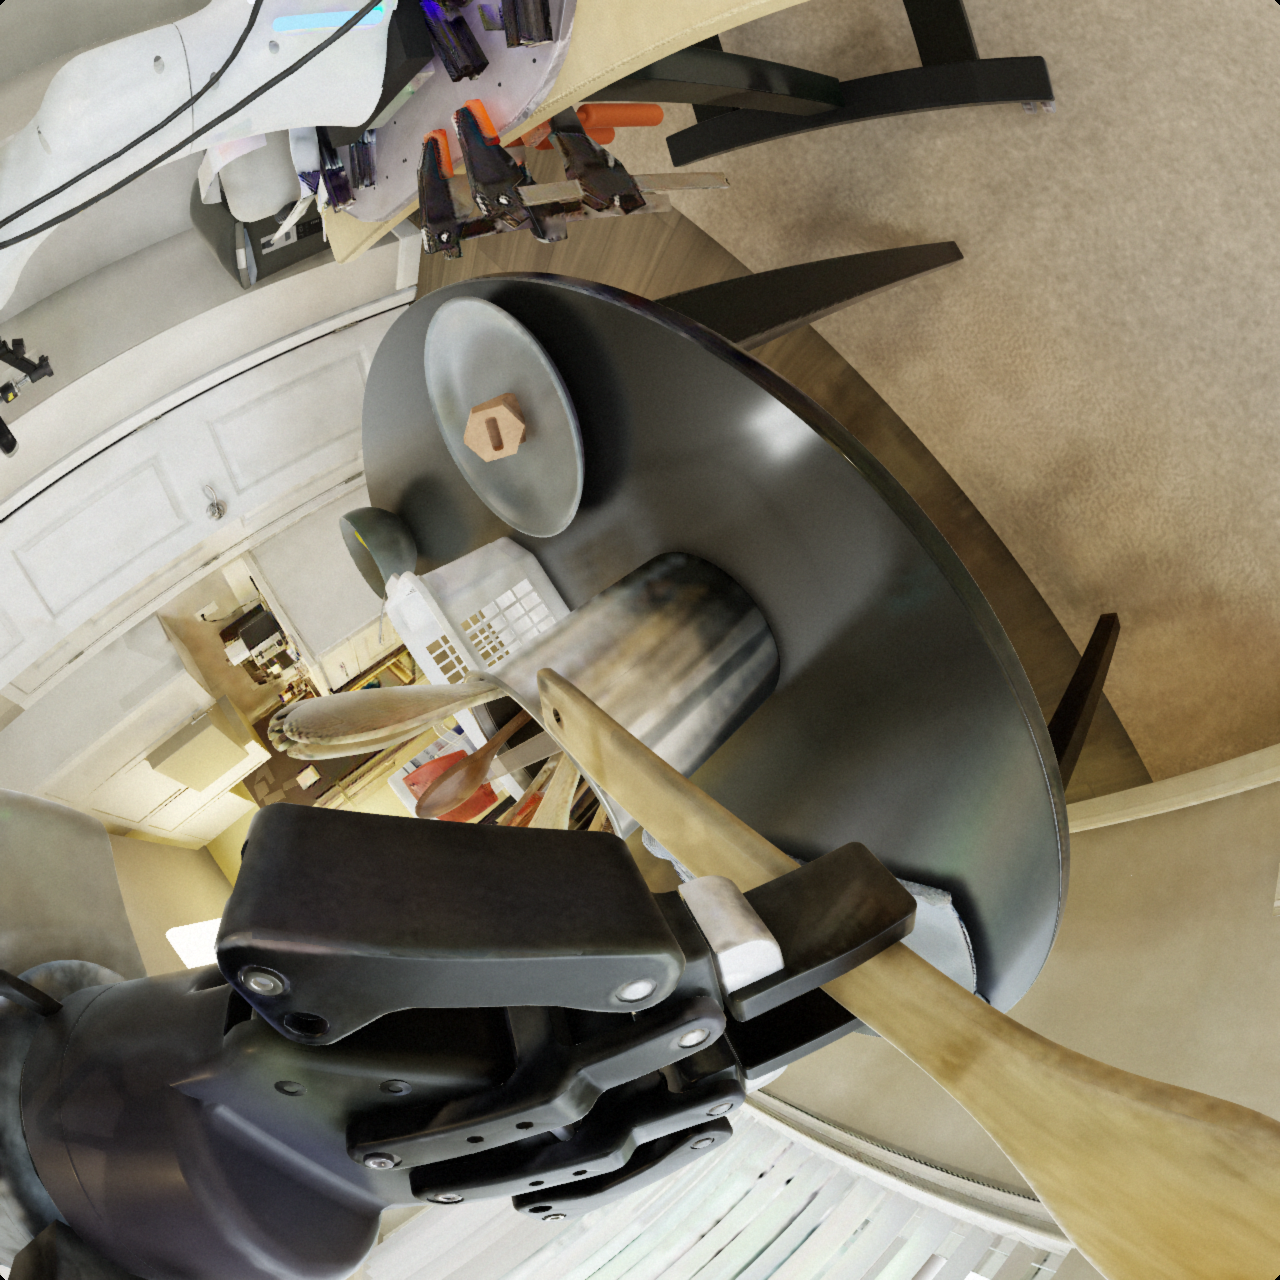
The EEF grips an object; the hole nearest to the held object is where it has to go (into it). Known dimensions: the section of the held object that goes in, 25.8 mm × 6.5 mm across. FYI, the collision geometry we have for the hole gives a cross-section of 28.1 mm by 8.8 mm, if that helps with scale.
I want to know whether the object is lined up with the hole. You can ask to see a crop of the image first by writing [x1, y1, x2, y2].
[260, 360, 970, 1070]
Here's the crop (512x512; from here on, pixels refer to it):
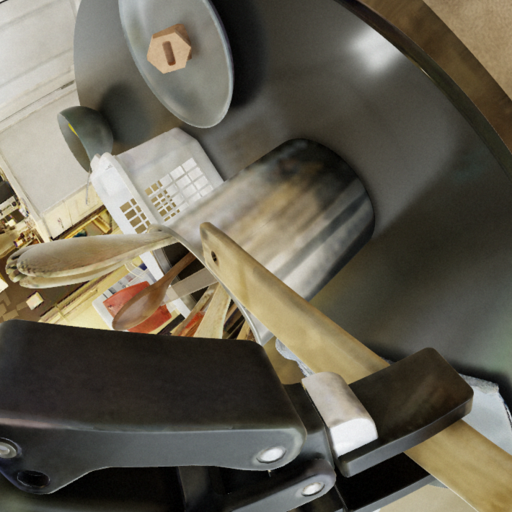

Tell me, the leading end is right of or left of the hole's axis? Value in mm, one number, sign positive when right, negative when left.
0

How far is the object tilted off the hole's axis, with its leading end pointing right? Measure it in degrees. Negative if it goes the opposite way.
-16

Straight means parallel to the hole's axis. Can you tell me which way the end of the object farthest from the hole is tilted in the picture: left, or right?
Right

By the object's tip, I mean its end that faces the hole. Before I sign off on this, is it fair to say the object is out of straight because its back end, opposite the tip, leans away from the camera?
No

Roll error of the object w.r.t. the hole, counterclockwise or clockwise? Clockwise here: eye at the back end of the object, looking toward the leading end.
clockwise
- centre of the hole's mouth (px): [169, 53]
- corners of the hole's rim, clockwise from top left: [161, 42], [169, 40], [176, 64], [168, 66]
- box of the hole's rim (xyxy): [161, 40, 176, 66]
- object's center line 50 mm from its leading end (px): [250, 286]
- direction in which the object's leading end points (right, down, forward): [-0.49, -0.29, 0.82]
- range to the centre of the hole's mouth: 47.4 cm

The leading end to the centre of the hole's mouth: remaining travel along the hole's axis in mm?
Hard to tell from this far: roughly 261 to 310 mm. A closer look would help.
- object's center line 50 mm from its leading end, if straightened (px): [224, 321]
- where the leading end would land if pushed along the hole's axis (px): [168, 52]
